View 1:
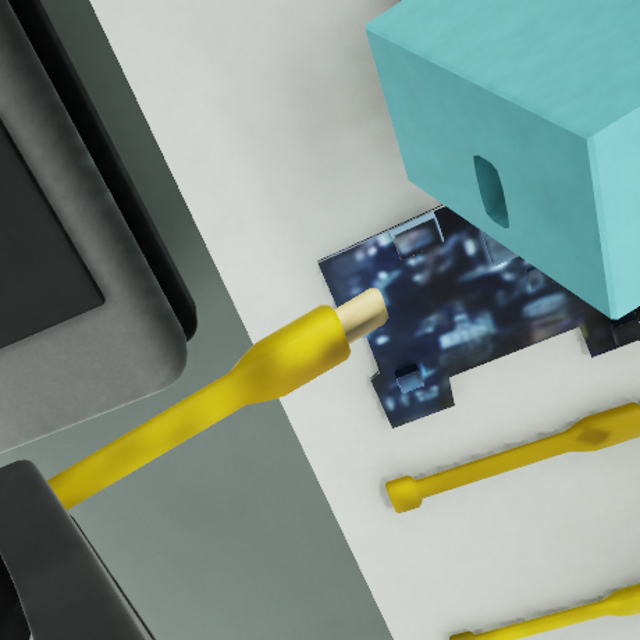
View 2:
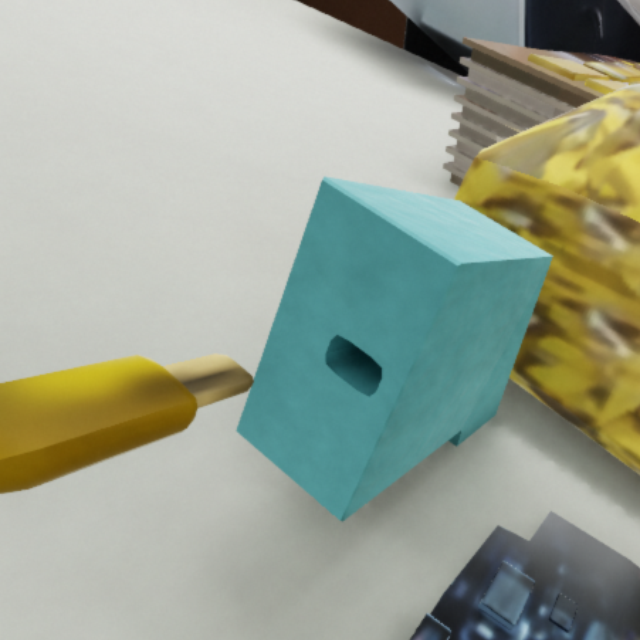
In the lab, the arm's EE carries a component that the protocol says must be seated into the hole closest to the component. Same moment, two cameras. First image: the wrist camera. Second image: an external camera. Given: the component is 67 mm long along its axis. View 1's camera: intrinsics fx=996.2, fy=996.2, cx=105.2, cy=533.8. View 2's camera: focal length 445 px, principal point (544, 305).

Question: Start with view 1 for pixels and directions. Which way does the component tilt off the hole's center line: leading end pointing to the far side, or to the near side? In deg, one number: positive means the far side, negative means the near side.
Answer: -1
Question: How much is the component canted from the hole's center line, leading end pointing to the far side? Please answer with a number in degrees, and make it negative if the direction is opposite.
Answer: -1
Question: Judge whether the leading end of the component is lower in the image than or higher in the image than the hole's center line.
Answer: lower
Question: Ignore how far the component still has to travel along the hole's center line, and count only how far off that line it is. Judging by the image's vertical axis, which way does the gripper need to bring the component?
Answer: Up
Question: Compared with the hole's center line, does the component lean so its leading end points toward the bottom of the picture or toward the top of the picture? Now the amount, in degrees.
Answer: 1 degree down
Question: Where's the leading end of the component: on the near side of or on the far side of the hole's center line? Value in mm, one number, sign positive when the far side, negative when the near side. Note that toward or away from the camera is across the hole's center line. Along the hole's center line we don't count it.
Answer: -4.9
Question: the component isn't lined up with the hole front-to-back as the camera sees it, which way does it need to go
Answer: back, away from the camera
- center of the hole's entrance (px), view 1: (491, 192)
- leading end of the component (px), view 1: (382, 303)
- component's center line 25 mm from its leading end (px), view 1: (231, 392)
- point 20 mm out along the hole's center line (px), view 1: (372, 266)
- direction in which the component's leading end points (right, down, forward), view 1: [0.86, -0.50, -0.11]
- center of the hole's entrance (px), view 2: (353, 365)
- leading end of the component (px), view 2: (238, 370)
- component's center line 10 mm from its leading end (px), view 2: (134, 400)
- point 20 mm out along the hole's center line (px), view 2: (237, 406)
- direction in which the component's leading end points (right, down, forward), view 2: [0.35, -0.15, 0.93]
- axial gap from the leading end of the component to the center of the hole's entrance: 22.6 mm
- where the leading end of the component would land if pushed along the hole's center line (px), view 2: (372, 334)
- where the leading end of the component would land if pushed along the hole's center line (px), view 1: (521, 217)
